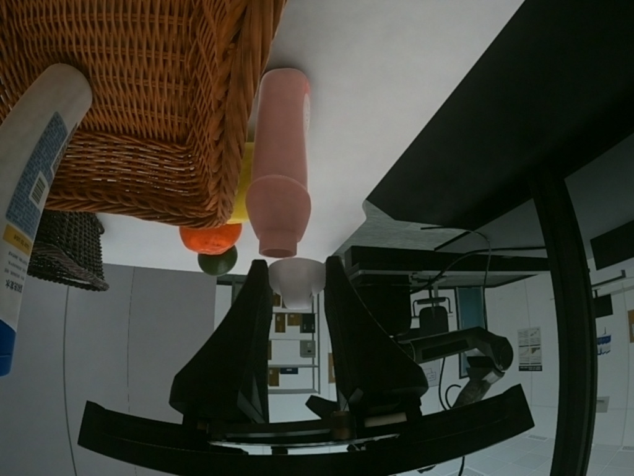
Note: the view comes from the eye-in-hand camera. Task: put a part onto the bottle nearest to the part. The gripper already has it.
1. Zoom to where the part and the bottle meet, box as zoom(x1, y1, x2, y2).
zoom(230, 200, 370, 340)
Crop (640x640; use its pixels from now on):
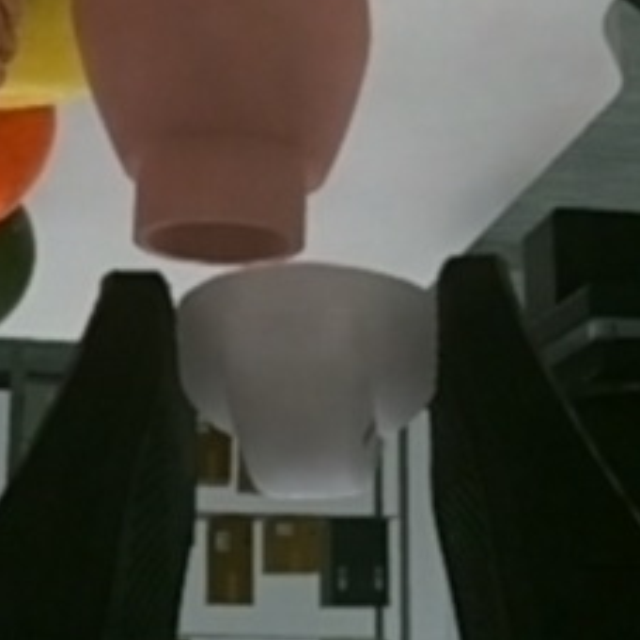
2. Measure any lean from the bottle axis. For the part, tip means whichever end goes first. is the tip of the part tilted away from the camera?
yes
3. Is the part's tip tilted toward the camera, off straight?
No.
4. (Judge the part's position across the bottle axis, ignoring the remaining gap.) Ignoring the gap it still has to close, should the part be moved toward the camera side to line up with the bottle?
No
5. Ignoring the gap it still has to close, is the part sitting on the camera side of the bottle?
Yes
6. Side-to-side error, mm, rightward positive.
10 mm
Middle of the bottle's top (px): (219, 243)
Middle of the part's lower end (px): (309, 311)
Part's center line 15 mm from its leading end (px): (308, 450)
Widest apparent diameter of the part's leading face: 268 px
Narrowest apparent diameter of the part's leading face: 101 px
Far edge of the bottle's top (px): (221, 266)
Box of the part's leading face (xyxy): [175, 256, 443, 357]
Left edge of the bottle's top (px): (131, 241)
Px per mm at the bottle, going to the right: 9.2
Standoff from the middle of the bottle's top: 8 mm
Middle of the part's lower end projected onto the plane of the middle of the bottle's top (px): (310, 237)
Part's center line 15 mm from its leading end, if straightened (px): (308, 454)
